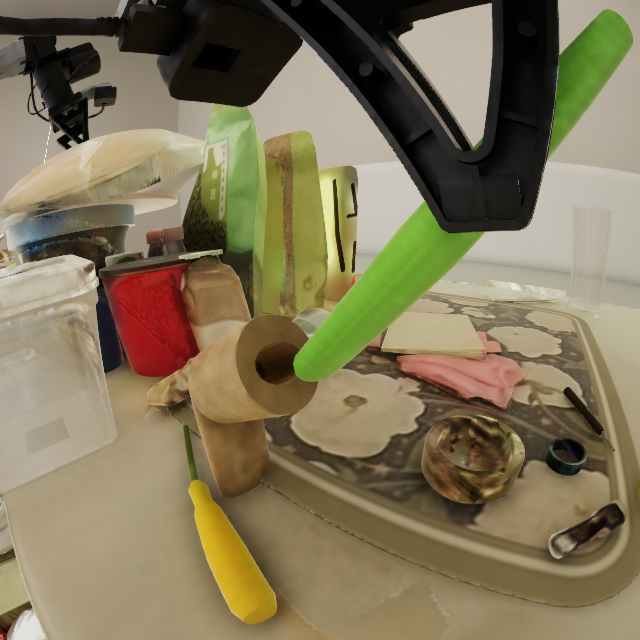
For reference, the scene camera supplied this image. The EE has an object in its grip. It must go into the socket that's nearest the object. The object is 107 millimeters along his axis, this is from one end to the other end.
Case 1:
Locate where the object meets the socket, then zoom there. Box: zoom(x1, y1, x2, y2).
zoom(230, 110, 580, 460)
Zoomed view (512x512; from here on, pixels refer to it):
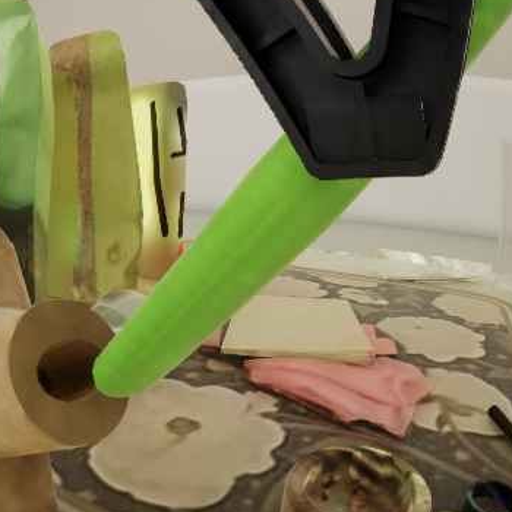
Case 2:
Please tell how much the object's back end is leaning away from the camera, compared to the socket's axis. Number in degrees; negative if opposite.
-5
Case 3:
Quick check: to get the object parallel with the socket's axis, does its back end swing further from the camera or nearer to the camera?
further
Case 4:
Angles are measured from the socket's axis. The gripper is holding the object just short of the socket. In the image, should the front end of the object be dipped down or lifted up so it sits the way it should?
up
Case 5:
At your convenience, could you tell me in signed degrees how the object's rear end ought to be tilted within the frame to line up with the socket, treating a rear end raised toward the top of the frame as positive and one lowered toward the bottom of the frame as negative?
-18°
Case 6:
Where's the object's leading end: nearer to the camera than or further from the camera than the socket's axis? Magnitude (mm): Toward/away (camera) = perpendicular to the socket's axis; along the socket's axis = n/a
further, 3.6 mm
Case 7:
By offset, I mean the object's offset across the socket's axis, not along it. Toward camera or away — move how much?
3.6 mm toward the camera.
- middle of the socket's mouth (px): [74, 369]
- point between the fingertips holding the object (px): [373, 152]
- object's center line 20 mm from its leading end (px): [177, 319]
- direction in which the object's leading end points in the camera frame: [-0.49, 0.58, 0.65]
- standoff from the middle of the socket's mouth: 7.7 mm
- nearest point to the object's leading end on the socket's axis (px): [99, 360]
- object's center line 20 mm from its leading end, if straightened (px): [200, 350]
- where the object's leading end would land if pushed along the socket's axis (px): [94, 385]
